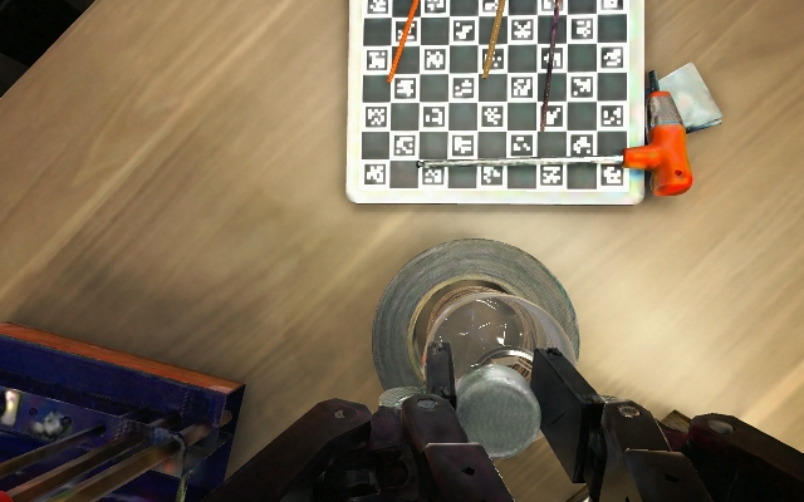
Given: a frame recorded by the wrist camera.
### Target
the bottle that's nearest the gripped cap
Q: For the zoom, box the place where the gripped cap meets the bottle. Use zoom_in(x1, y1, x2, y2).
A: zoom_in(380, 282, 600, 502)
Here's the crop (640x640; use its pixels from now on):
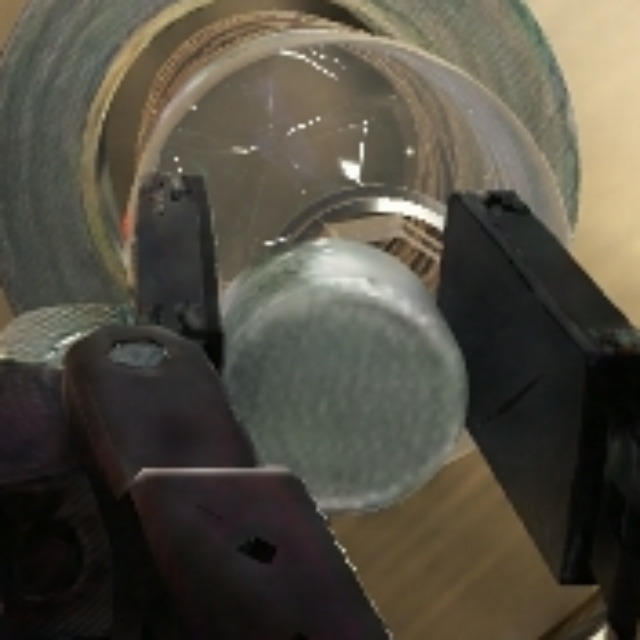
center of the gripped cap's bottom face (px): [324, 352]
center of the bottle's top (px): [384, 316]
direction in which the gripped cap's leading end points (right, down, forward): [-0.02, -0.25, 0.97]
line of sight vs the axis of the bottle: 15°
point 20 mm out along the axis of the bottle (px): [409, 362]
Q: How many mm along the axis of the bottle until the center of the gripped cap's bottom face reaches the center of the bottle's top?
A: Hard to tell from nearly end-on: about 11 to 31 mm. A look from the side would help.
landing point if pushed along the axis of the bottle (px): [312, 319]
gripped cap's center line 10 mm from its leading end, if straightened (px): [333, 378]
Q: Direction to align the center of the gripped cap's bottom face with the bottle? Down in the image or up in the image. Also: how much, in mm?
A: up, 0.5 mm
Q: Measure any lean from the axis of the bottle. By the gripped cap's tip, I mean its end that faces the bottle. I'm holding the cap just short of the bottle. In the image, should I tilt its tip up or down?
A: Down
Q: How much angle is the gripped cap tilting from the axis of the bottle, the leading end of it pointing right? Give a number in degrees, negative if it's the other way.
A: -6
